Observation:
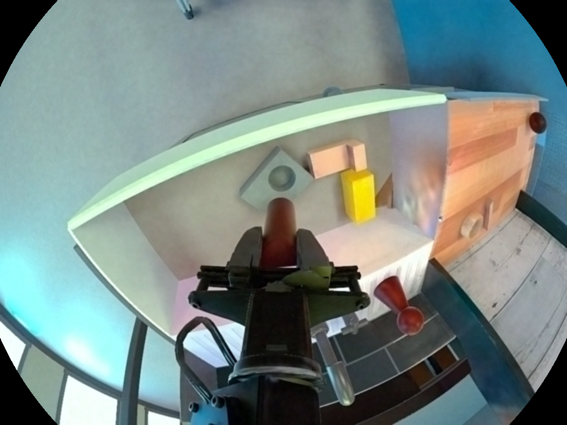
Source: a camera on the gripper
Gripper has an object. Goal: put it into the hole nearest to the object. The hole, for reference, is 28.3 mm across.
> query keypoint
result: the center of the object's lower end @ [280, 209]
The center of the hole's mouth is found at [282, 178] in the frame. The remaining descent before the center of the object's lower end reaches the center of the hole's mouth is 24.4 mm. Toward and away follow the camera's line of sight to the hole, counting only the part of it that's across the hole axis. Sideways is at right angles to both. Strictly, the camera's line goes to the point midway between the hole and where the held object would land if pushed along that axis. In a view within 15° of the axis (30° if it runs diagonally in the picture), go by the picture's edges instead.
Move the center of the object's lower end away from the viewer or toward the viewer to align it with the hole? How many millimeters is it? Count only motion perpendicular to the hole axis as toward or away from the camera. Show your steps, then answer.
Leading end at [280, 209], hole at [282, 178]
Gap along the axis ≈ 24.4 mm
Pushed straight in, it lands at [275, 198]
Its miss has a component of 14.8 px away from the viewer
Scale that way ≈ 0.88 px/mm
Offset = 14.8 / 0.88 = 16.8 mm
Final answer: toward, 16.8 mm
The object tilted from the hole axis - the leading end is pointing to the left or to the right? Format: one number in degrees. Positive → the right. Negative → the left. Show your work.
Leading end at [280, 209]
50 mm back along its center line: [280, 242]
If it were straight, that would be at [294, 241]
The difference has a component of 13.5 px to the left
At about 1.33 px/mm, that's 13.5 / 1.33 = 10.2 mm
Its rear end leans asin(10.2 / 50) = 12° that way, so its leading end points to the right
Final answer: 12
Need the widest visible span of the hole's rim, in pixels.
28 px
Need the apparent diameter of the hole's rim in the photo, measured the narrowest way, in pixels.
26 px
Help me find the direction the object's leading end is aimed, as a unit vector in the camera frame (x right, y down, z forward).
[0.00, -0.50, 0.87]
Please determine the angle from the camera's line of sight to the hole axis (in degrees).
24°
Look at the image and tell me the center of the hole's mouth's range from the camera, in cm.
21.5 cm
